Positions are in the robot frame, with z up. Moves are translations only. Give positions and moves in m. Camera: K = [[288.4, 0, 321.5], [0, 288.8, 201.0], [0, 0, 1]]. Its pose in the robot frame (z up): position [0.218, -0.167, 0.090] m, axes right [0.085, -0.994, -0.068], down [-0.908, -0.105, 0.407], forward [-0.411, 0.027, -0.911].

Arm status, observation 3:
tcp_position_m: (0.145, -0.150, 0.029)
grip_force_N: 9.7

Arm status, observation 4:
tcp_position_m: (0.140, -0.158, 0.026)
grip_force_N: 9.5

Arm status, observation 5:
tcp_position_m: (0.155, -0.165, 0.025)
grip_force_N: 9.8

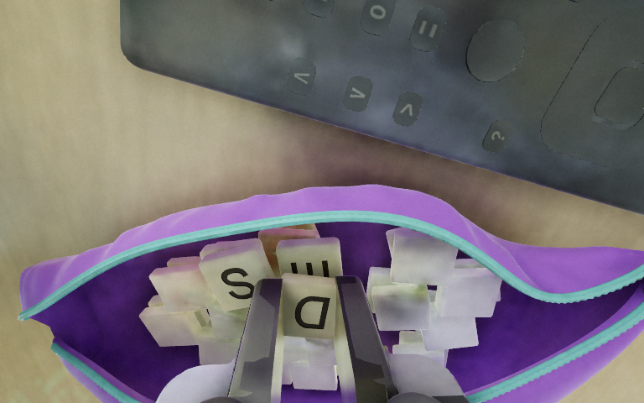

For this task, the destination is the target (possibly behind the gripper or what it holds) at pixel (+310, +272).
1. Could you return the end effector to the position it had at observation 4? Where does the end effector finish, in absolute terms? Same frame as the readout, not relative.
(0.140, -0.158, 0.026)

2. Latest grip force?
9.8 N
